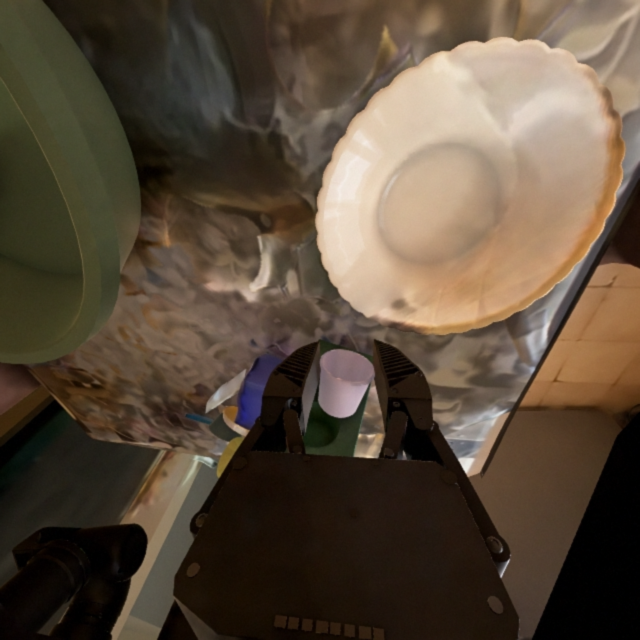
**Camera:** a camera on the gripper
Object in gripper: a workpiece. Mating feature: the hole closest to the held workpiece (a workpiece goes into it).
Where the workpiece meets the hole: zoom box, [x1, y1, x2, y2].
[260, 350, 400, 490]
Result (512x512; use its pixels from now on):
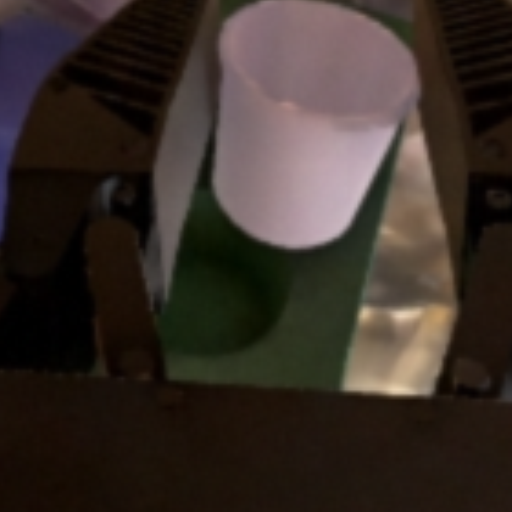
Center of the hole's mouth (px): (199, 266)
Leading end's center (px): (282, 197)
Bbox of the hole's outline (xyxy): [106, 188, 291, 356]
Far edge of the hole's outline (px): (219, 191)
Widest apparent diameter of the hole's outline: 187 px
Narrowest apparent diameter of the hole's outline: 166 px
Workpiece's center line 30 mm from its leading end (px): (313, 85)
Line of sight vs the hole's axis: 33°
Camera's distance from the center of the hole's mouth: 21.6 cm
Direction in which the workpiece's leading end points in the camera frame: [-0.18, 0.88, 0.44]
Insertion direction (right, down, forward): [-0.13, 0.80, 0.59]
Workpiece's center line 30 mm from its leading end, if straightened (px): (307, 102)
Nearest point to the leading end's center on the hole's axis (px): (201, 254)
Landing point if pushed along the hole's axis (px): (278, 209)
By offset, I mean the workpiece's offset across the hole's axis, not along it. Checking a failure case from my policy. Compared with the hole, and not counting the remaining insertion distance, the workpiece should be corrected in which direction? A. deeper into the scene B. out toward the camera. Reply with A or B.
B
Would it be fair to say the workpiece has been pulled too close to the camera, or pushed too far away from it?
pushed
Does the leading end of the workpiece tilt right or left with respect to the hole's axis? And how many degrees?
Left, 1°
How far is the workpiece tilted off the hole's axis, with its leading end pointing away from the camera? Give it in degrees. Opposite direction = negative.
-10
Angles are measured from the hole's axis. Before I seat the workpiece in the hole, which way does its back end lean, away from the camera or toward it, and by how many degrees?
Away from the camera, by 10 degrees.
